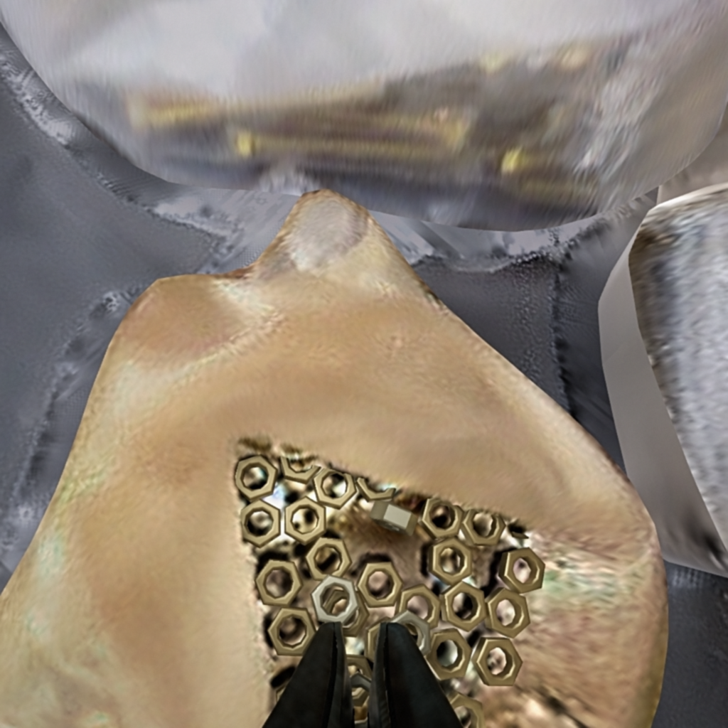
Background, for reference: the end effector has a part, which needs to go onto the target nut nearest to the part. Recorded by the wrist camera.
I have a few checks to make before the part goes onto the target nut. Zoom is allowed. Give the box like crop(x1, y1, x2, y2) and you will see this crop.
crop(280, 608, 400, 728)
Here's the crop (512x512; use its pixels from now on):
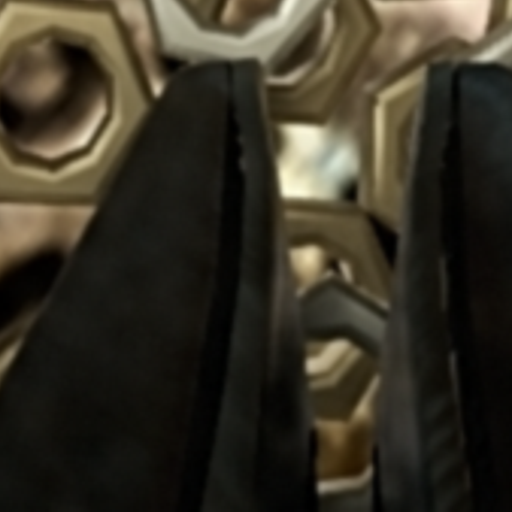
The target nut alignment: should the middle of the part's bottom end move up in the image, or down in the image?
Up
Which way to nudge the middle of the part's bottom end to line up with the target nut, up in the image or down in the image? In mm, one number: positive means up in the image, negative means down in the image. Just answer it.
1.8
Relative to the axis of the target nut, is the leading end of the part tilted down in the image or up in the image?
Down
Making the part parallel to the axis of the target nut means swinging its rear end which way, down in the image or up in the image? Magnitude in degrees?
Down, 5°
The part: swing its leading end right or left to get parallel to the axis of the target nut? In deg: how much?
Left, 8°
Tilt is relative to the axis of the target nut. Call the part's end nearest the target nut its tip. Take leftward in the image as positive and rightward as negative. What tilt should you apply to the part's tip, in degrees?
8°
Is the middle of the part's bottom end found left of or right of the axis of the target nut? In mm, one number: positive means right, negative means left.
-0.1
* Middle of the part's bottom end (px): (333, 406)
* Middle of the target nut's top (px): (304, 312)
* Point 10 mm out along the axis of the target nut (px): (335, 353)
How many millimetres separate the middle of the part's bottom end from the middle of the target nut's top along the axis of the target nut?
Can't tell exactly when looking along the axis: about 6 to 19 mm. A look from the side would help.
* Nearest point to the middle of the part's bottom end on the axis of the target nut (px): (336, 354)
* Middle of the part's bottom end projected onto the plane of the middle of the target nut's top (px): (301, 360)
